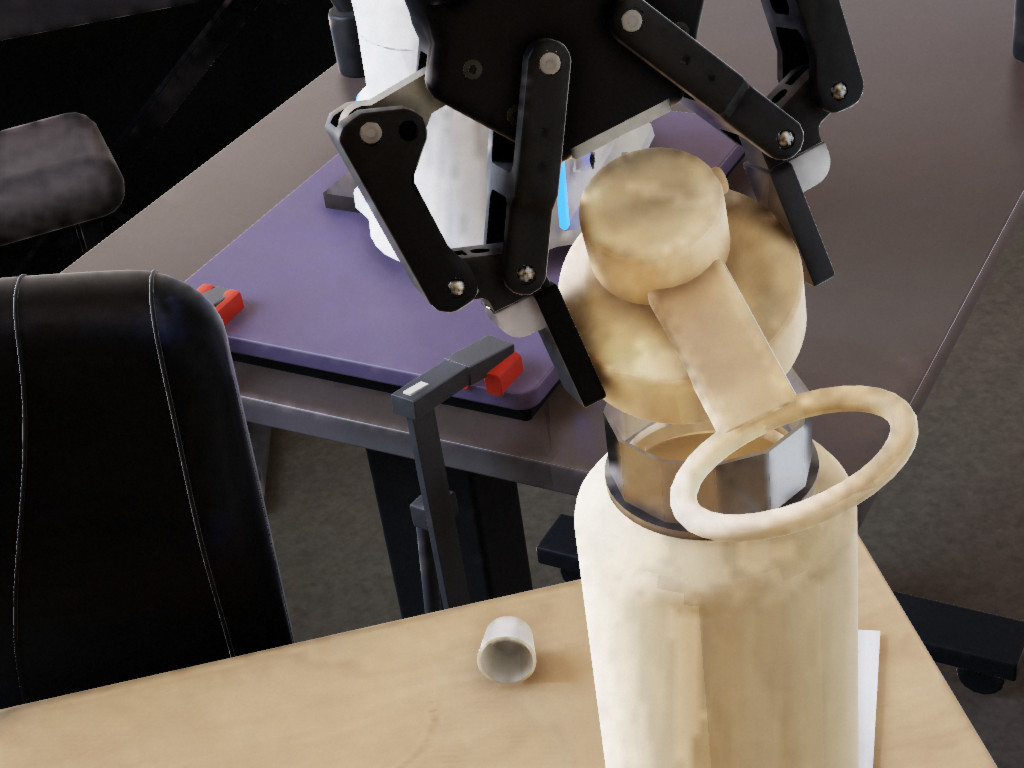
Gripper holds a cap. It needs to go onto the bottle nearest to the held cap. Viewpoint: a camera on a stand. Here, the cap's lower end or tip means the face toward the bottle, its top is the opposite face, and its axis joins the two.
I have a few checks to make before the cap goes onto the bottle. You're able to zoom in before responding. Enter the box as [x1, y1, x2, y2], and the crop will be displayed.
[400, 50, 910, 560]
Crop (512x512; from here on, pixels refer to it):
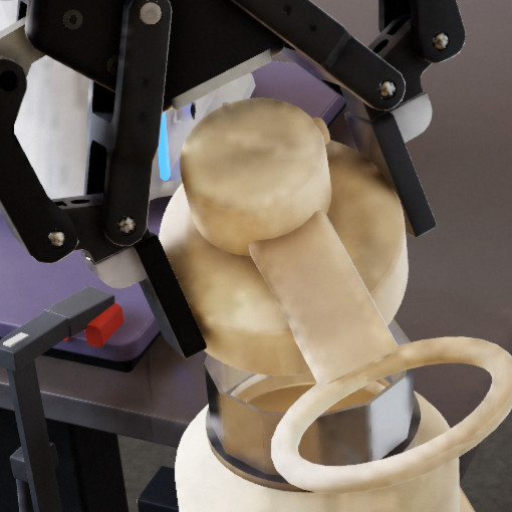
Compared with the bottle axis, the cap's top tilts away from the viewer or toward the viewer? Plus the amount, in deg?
Toward, 23 degrees
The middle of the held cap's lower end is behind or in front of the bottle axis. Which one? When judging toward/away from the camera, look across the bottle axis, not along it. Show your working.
Lower end at (288, 275), bottle at (307, 354)
Gap along the axis ≈ 30.3 mm
Pushed straight on, it lands at (294, 358)
Its miss has a component of 2.6 px toward the viewer
Scale that way ≈ 1.88 px/mm
Offset = 2.6 / 1.88 = 1.4 mm
So: In front
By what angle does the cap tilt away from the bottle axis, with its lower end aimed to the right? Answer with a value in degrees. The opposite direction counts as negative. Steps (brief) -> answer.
Lower end at (288, 275)
30 mm back along its center line: (276, 216)
If it were straight, that would be at (281, 186)
The difference has a component of 6.8 px to the left
At about 3.54 px/mm, that's 6.8 / 3.54 = 1.9 mm
Its top leans asin(1.9 / 30) = 4° that way, so its lower end points to the right
So: 4
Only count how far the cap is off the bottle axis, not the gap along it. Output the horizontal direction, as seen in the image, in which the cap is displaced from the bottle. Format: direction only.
left
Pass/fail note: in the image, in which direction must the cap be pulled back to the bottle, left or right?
Right
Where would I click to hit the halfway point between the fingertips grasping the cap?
(309, 306)
